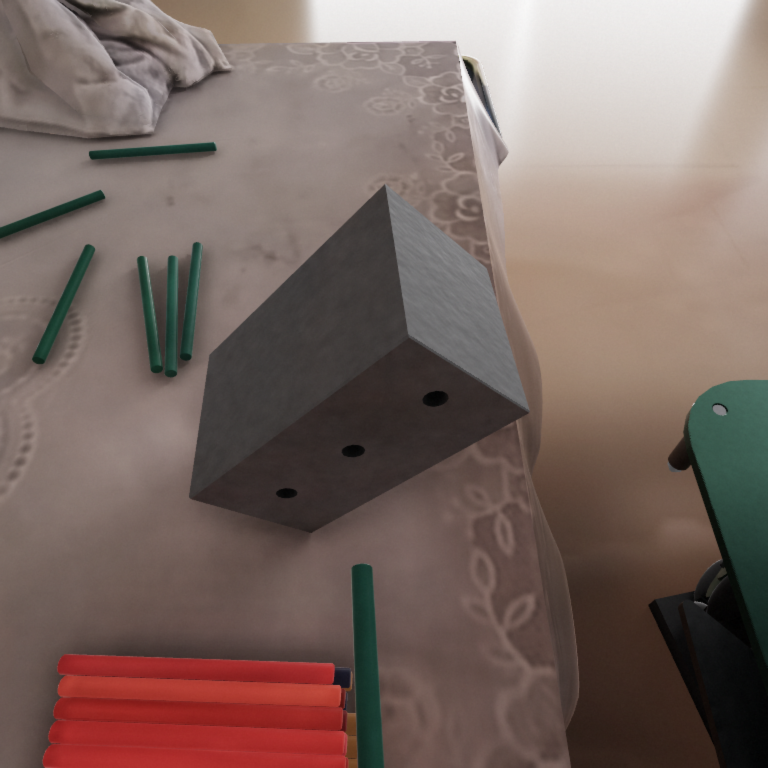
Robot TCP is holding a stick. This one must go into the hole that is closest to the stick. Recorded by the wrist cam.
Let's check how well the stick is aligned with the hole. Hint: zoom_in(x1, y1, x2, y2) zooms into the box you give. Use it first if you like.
zoom_in(230, 420, 560, 750)
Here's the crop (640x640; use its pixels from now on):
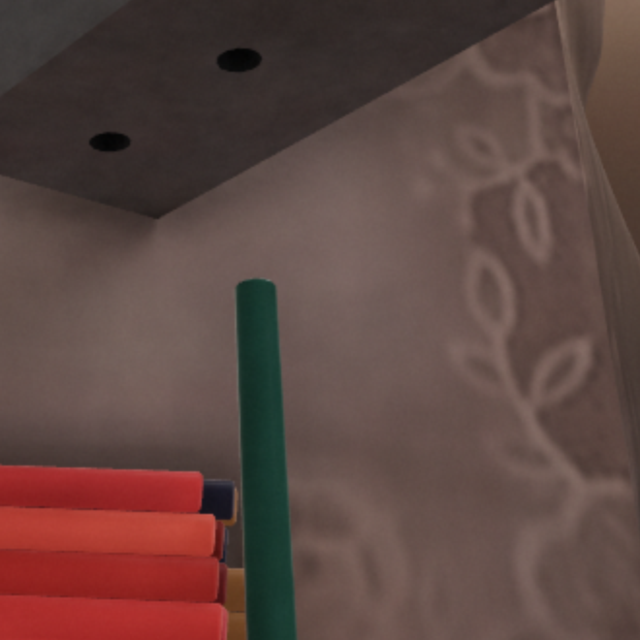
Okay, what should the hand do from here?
It's lined up and straight, so guide it straight in.
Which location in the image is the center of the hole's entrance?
(239, 60)
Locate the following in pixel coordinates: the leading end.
(255, 285)
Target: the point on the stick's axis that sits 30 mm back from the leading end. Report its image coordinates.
(268, 572)
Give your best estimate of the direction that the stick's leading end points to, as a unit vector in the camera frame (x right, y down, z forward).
[-0.07, -0.77, 0.64]
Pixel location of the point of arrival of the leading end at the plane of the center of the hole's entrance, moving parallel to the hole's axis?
(241, 60)
